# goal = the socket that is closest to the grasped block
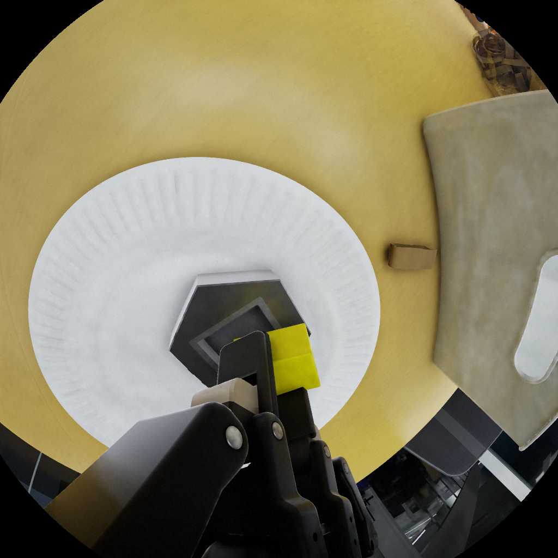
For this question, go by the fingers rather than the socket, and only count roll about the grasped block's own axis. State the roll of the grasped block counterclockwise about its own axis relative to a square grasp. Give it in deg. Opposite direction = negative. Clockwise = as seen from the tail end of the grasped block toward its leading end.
-15
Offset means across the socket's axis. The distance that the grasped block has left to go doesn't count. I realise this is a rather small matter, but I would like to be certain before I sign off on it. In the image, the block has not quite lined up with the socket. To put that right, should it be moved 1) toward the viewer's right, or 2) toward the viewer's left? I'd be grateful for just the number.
2
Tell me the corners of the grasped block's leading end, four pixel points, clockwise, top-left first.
(233, 338), (304, 322), (314, 358), (253, 371)
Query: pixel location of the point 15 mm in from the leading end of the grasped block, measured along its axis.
(278, 376)
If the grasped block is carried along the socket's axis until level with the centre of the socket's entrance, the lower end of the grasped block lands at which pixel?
(270, 337)
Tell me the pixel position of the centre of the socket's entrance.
(242, 344)
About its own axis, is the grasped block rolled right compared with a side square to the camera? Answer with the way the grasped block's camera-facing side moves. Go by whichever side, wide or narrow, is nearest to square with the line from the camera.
no
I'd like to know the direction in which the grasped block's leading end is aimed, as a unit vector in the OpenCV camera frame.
[-0.06, -0.52, 0.85]
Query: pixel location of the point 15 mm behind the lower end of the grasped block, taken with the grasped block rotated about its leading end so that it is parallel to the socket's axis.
(286, 370)
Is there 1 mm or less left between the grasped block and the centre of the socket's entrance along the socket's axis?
no
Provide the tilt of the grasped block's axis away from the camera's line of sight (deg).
49°
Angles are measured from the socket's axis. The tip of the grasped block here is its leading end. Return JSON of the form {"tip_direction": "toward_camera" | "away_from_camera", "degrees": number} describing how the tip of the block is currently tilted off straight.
{"tip_direction": "toward_camera", "degrees": 9}
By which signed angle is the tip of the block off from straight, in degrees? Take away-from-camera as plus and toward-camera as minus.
-9°
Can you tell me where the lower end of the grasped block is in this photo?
(276, 349)
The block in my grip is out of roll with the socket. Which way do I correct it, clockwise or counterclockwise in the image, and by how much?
Counterclockwise, by 11°.
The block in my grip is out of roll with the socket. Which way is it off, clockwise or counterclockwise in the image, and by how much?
Clockwise, by 11°.
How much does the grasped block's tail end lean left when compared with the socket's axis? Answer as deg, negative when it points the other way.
+16
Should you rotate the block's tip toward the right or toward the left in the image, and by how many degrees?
Toward the left, 16°
